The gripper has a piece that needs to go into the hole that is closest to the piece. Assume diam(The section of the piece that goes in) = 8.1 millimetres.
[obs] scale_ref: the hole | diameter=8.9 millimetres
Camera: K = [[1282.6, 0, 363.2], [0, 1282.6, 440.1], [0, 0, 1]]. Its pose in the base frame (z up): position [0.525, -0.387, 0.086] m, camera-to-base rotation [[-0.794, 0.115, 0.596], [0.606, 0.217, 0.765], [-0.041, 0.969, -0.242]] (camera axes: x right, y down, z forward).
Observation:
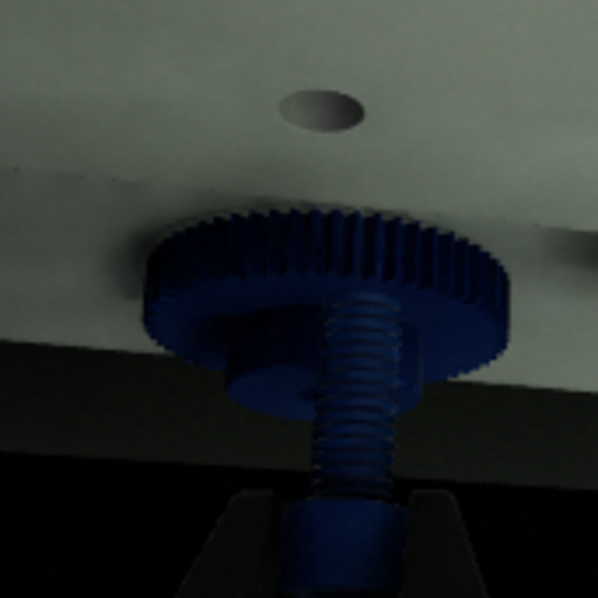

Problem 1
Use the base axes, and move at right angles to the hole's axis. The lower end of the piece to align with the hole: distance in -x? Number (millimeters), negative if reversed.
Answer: -6.8
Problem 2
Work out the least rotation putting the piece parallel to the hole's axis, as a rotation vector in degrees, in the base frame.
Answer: [0, -1, 0]
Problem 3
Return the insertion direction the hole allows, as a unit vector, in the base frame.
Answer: [0.00, 0.00, -1.00]
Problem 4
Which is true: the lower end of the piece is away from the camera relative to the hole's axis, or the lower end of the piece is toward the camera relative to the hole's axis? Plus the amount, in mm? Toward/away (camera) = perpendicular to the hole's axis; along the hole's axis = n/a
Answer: Toward, 4.4 mm
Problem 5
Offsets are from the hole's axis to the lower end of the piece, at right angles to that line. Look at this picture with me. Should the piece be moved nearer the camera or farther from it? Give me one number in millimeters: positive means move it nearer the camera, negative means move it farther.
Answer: -4.4 mm
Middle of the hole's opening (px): (321, 112)
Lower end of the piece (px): (361, 305)
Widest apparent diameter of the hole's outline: 85 px
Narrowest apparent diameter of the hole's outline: 42 px
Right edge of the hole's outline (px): (363, 115)
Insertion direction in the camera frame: [0.04, -0.97, 0.24]
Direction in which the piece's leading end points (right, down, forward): [0.05, -0.97, 0.23]
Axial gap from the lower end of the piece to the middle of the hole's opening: 22.9 mm
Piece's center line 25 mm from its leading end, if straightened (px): (350, 558)
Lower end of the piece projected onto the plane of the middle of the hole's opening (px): (371, 94)
